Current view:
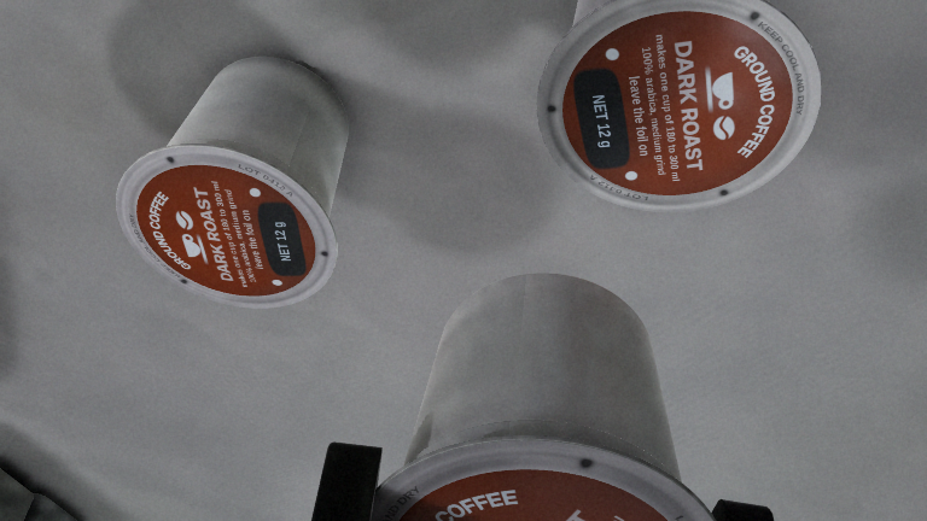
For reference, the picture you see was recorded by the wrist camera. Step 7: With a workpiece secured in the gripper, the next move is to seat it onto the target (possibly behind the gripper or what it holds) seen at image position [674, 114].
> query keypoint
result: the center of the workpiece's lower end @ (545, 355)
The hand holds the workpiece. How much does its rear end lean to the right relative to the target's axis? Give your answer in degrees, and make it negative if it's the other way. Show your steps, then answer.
Leading end at (545, 355)
30 mm back along its center line: (540, 488)
If it were straight, that would be at (532, 509)
The difference has a component of 8.9 px to the right
At about 6.65 px/mm, that's 8.9 / 6.65 = 1.3 mm
Its rear end leans asin(1.3 / 30) = 2° that way, so its leading end points to the left
Answer: 2
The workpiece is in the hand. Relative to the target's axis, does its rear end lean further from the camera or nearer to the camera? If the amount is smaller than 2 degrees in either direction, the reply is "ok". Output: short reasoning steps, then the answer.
If it were straight, the workpiece would be seen about 52° from end-on
It's seen about 41° from end-on
Its rear end leans 52 - 41 = 11° nearer to the camera, so its leading end points further from the camera
Answer: nearer
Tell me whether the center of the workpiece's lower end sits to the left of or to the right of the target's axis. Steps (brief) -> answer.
Leading end at (545, 355), target at (674, 114)
Gap along the axis ≈ 38.0 mm
Pushed straight on, it lands at (556, 210)
Its miss has a component of 115.6 px to the left
Scale that way ≈ 5.24 px/mm
Offset = 115.6 / 5.24 = 22.1 mm
Answer: left
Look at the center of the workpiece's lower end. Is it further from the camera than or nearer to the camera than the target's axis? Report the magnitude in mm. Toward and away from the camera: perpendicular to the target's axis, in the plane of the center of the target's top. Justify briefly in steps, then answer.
Leading end at (545, 355), target at (674, 114)
Gap along the axis ≈ 38.0 mm
Pushed straight on, it lands at (556, 210)
Its miss has a component of 95.7 px further from the camera
Scale that way ≈ 4.02 px/mm
Offset = 95.7 / 4.02 = 23.8 mm
Answer: further, 23.8 mm
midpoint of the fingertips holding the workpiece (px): (538, 499)
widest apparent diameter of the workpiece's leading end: 212 px
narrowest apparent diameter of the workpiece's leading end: 160 px
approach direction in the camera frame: [0.13, -0.71, 0.69]
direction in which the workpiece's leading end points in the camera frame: [0.10, -0.57, 0.81]
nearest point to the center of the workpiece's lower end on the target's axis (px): (683, 262)
